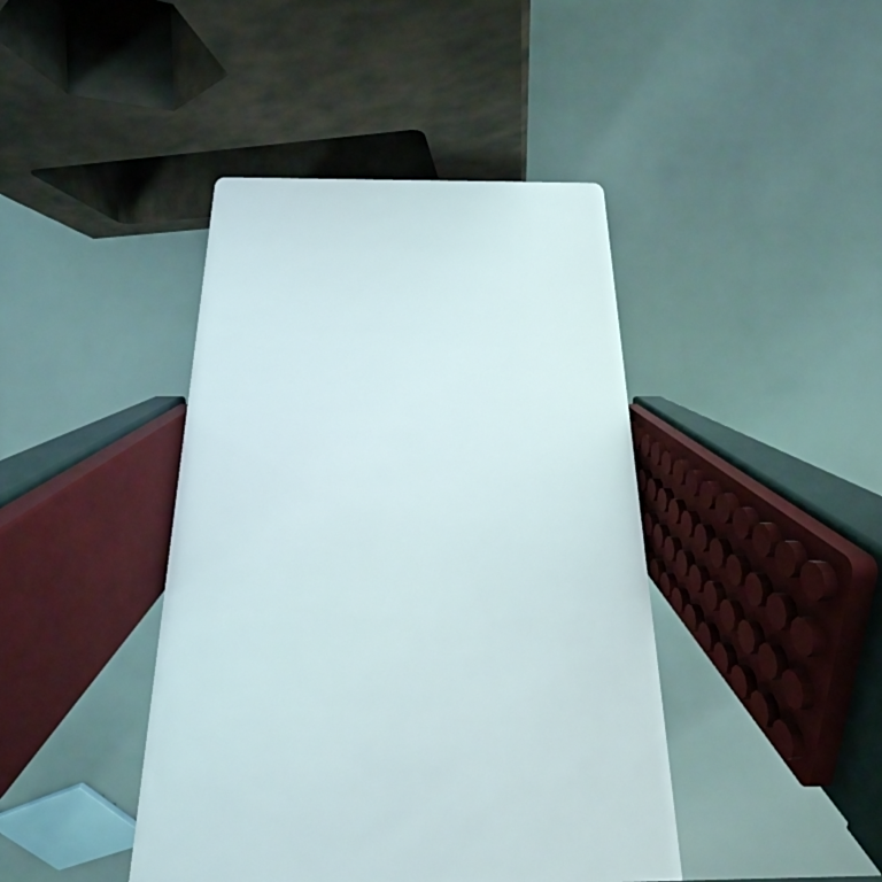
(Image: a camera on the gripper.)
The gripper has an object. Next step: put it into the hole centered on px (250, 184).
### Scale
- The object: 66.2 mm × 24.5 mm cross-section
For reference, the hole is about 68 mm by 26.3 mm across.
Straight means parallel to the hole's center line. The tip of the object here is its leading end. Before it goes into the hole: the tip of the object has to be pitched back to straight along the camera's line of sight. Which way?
Toward the lens
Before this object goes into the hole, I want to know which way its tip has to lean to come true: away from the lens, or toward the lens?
Toward the lens
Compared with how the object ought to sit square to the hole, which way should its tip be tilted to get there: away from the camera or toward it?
Toward it
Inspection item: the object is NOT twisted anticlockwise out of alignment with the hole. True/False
True
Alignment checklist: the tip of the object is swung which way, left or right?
right
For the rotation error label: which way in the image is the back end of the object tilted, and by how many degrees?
Left, 4.2°
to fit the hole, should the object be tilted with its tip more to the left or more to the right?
left
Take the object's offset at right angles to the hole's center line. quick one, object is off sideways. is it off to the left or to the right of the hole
to the right
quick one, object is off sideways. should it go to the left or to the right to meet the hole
to the left
